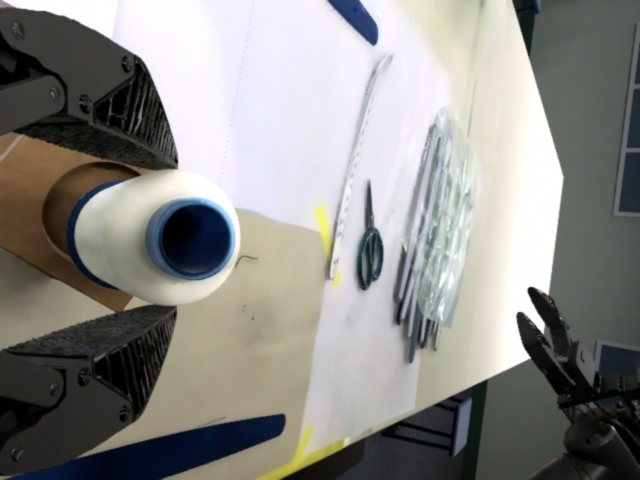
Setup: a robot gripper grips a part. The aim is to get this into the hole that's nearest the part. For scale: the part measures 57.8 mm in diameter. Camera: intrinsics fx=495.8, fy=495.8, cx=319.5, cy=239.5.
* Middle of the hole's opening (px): (105, 217)
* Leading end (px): (126, 235)
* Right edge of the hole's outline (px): (161, 210)
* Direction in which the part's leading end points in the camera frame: [-0.54, -0.01, 0.84]
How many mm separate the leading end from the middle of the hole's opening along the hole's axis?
Unclear when looking along the axis: roughly 1 to 32 mm. A side view would help.
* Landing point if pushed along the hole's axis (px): (119, 225)
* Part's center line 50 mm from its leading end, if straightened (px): (147, 262)
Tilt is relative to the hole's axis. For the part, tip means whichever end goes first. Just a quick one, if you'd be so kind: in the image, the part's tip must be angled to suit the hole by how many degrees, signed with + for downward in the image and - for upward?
-13°
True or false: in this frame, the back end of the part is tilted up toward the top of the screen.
True
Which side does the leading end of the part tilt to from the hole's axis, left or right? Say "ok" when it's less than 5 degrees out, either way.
ok
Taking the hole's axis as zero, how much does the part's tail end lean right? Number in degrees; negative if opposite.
+3
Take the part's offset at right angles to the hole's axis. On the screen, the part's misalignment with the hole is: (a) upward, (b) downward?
(b) downward
